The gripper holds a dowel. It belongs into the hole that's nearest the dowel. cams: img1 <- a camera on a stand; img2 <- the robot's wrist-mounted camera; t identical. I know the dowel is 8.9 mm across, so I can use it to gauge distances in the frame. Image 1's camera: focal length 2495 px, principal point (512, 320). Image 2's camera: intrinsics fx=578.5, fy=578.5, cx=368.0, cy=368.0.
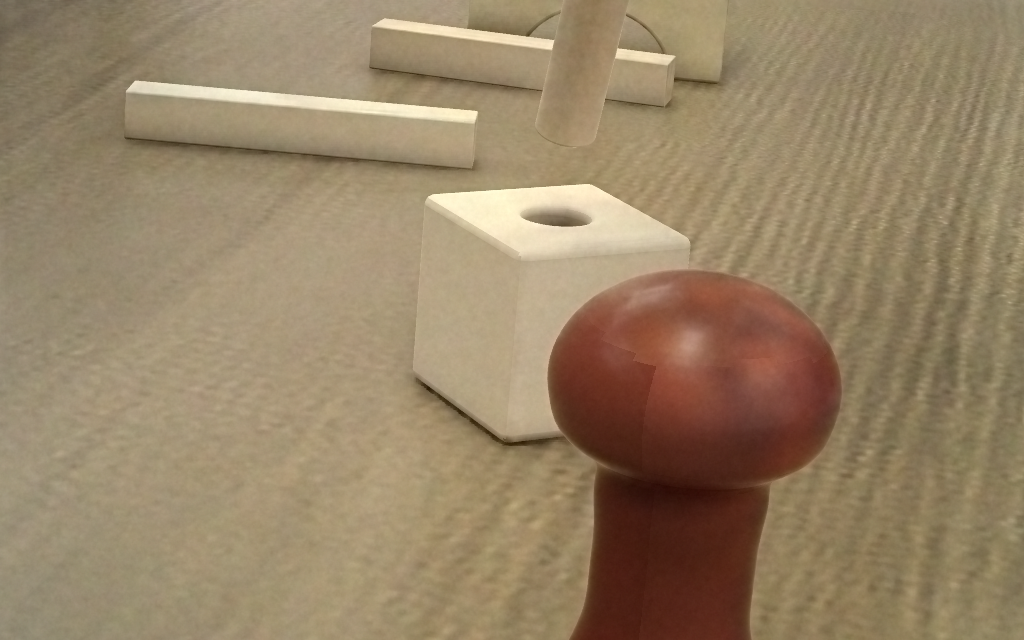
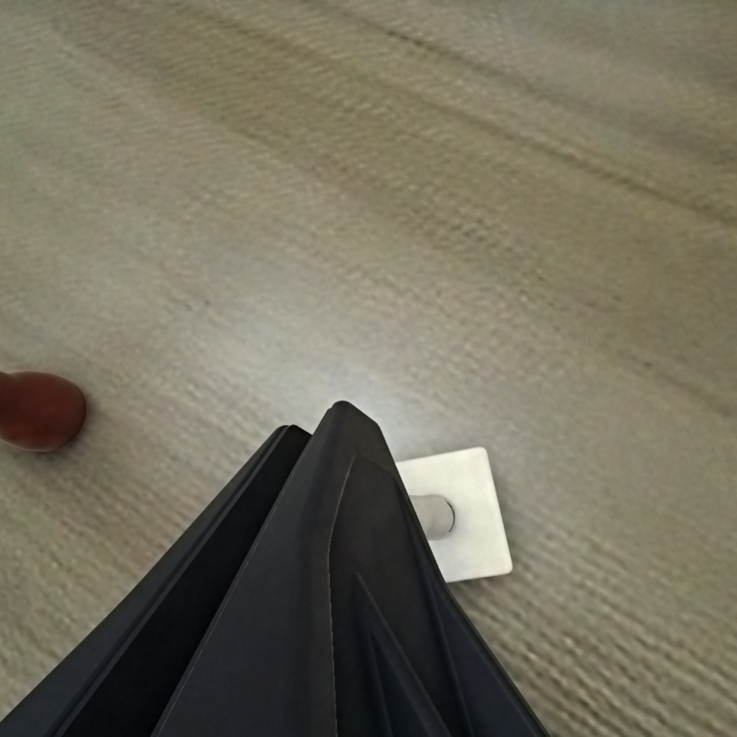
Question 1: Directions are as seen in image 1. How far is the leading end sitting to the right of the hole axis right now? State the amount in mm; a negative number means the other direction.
+0.2

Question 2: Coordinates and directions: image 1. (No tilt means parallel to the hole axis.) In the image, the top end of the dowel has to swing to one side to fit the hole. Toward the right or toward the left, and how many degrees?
Toward the left, 7°

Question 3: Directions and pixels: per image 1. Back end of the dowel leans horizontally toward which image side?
Right

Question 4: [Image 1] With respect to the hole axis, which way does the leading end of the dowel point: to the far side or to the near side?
far side

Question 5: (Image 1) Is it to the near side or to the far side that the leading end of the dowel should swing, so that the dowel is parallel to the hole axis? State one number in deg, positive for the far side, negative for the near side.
-15
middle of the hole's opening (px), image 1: (556, 214)
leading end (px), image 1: (564, 132)
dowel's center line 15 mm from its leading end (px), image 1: (586, 40)
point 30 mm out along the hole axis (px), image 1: (574, 10)
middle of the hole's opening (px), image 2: (435, 517)
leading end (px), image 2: (433, 517)
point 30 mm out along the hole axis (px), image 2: (433, 516)
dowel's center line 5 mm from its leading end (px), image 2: (425, 518)
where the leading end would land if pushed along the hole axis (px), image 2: (434, 517)
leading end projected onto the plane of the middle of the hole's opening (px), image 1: (557, 215)
